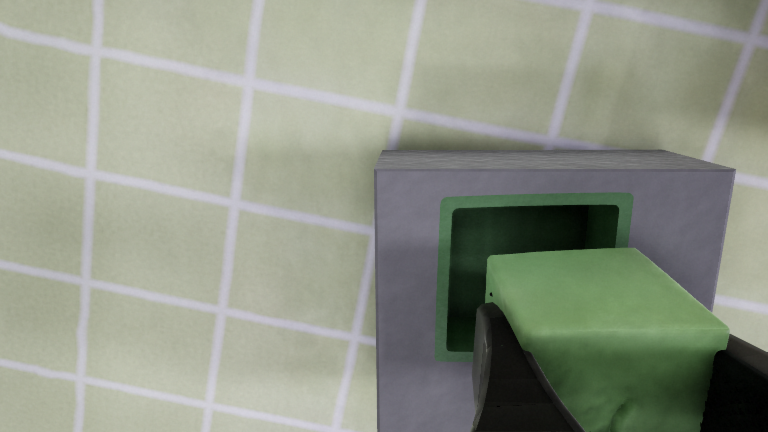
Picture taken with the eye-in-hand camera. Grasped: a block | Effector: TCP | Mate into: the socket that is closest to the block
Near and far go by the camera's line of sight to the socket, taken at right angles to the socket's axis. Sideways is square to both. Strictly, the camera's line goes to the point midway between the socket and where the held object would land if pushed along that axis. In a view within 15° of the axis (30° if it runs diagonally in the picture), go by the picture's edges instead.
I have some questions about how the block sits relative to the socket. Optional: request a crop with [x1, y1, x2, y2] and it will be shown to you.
[358, 22, 768, 432]
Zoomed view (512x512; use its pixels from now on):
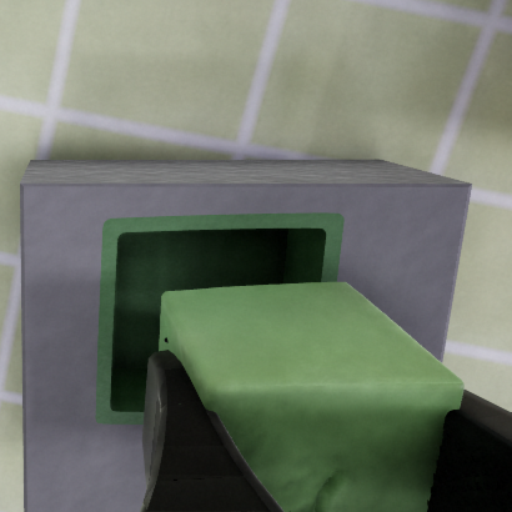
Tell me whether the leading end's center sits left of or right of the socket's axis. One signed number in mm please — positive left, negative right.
-1.3
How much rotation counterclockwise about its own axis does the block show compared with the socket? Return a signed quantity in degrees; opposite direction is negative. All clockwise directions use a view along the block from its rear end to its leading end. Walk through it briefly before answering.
Across its leading end, its midline runs from (156, 369) to (339, 366)
Matched to the socket, that would run from (156, 368) to (338, 367)
So it's rolled about 1° counterclockwise
Final answer: 1
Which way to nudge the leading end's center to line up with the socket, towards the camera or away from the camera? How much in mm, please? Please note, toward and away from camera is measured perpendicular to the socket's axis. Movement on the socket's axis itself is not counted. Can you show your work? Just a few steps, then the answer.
Leading end at (247, 368), socket at (213, 324)
Gap along the axis ≈ 6.3 mm
Pushed straight in, it lands at (239, 354)
Its miss has a component of 39.0 px away from the camera
Scale that way ≈ 4.59 px/mm
Offset = 39.0 / 4.59 = 8.5 mm
Final answer: Towards, 8.5 mm
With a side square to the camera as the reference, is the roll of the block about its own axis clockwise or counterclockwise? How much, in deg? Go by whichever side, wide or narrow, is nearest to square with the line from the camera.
Clockwise, 34°
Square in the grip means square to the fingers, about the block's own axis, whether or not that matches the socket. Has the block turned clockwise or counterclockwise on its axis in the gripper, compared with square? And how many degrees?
0°
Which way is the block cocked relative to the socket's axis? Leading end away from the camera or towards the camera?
Towards
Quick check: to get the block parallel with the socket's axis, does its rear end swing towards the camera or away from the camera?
Towards
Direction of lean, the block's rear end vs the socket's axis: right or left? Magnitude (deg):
Right, 2°
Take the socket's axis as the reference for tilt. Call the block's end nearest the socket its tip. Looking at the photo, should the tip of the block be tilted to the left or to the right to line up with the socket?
To the right.
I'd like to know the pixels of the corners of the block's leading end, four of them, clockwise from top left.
(159, 285), (350, 281), (328, 444), (153, 447)
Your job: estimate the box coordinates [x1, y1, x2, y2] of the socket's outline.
[110, 227, 327, 415]
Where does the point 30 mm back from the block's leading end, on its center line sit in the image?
(313, 464)
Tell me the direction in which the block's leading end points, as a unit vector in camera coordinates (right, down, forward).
[0.00, -0.29, 0.96]
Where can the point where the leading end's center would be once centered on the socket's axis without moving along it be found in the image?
(220, 336)
